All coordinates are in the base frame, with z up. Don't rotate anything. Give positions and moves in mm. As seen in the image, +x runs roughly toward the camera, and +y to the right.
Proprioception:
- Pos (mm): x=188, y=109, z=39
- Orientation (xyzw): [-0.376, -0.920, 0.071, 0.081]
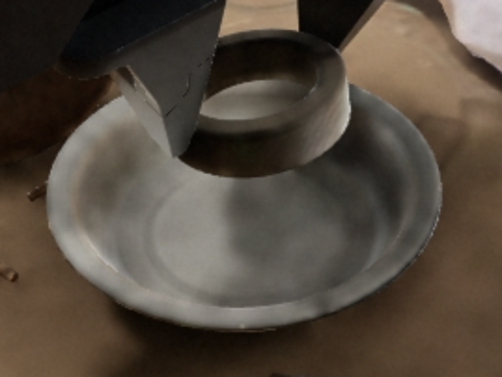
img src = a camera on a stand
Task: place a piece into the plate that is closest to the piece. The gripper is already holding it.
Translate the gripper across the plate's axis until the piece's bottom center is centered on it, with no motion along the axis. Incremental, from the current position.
x=9, y=-3, z=0
